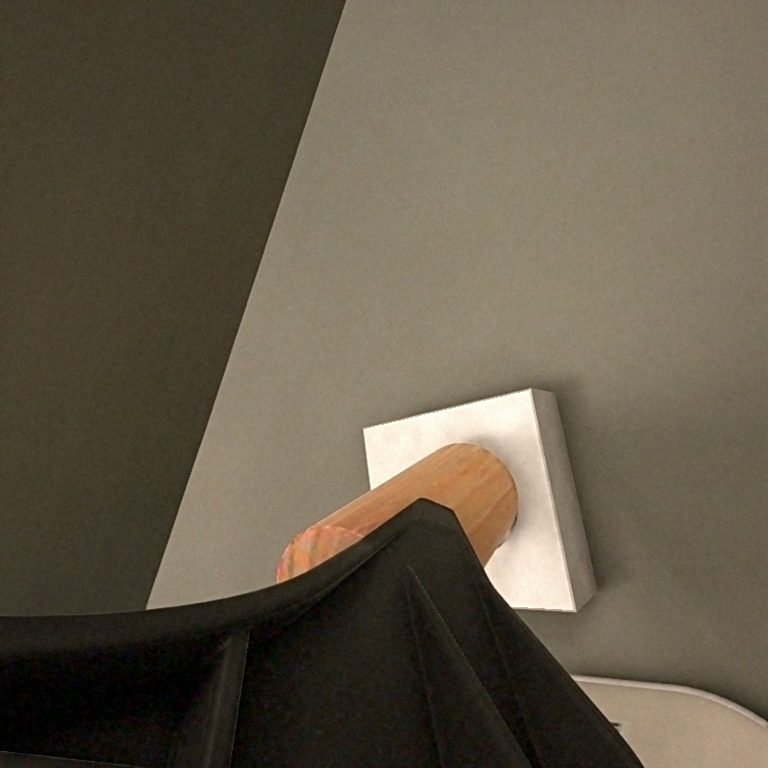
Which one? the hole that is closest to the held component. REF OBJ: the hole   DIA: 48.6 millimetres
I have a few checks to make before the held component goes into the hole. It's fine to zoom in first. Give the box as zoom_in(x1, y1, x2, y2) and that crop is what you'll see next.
zoom_in(370, 380, 580, 590)
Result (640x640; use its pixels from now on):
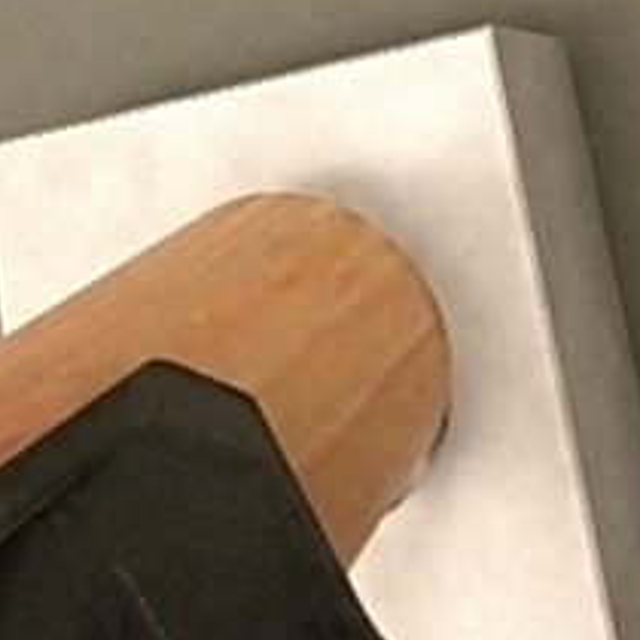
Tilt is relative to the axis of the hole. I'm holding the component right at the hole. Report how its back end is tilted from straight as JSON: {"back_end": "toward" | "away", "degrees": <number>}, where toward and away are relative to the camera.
{"back_end": "toward", "degrees": 6}
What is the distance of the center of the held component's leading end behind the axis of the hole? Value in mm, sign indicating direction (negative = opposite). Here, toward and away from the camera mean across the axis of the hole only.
-6
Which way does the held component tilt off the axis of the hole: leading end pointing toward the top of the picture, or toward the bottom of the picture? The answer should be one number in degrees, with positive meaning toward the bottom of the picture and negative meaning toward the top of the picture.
-14
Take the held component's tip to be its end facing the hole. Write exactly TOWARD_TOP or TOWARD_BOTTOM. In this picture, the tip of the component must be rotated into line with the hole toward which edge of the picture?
TOWARD_BOTTOM
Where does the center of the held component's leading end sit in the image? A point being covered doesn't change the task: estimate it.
(292, 345)
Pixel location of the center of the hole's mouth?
(291, 361)
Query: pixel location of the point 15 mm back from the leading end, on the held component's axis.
(255, 382)
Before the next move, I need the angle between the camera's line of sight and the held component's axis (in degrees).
27 degrees
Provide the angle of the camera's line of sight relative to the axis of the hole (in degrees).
30 degrees
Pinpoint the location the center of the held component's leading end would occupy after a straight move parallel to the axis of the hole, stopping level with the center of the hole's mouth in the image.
(324, 338)
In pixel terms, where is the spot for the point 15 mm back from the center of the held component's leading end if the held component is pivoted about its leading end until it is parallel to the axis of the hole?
(236, 357)
